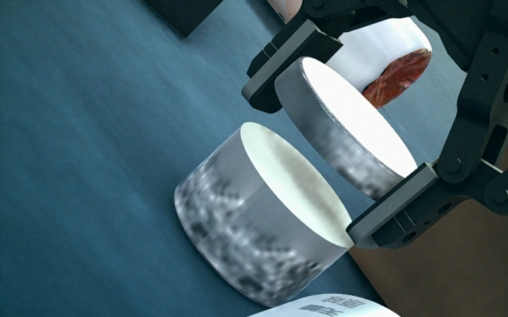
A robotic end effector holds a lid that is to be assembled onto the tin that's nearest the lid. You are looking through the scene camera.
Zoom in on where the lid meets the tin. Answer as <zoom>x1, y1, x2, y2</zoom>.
<zoom>160, 40, 430, 310</zoom>
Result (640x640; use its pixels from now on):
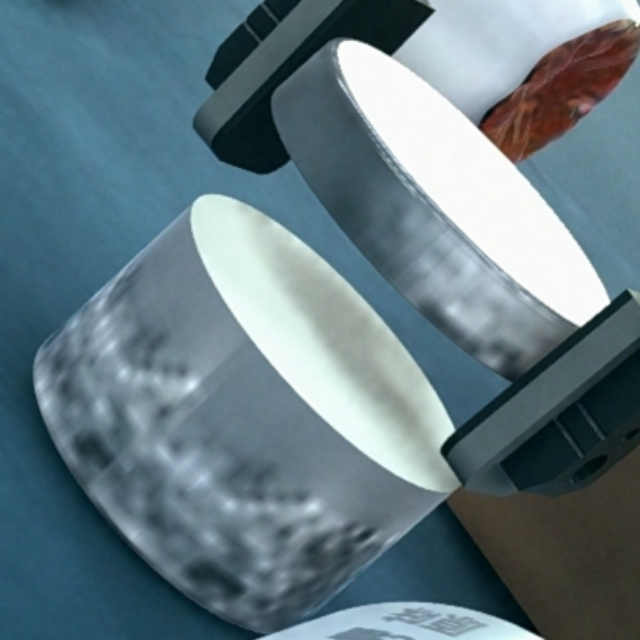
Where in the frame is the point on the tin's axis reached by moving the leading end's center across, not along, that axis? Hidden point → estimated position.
[423, 256]
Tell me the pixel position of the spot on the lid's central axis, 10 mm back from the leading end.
[465, 193]
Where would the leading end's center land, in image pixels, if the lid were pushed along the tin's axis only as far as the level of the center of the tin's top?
[325, 321]
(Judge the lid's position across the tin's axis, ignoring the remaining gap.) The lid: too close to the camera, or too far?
Too far
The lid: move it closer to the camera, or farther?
Closer
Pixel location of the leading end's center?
[417, 238]
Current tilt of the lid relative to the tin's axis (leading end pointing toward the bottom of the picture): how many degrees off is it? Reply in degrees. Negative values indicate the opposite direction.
1
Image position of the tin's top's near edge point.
[285, 381]
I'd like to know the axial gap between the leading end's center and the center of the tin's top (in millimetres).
19.3 mm
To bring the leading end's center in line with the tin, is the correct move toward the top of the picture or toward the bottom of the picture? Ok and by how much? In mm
down, 2.5 mm
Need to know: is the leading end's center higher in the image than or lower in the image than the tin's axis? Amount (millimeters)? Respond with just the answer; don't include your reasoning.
higher, 2.5 mm
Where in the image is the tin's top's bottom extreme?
[462, 485]
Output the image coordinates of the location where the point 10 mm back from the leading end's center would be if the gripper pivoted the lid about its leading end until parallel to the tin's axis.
[466, 194]
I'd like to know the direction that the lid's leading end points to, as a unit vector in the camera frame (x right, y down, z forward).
[-0.69, 0.66, 0.29]
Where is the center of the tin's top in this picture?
[330, 340]
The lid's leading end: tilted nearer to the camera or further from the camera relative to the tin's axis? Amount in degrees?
0°
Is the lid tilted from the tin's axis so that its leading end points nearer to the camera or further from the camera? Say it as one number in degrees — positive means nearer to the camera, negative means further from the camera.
0
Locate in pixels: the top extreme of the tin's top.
[198, 195]
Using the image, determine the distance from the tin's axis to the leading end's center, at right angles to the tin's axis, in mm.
5.5 mm
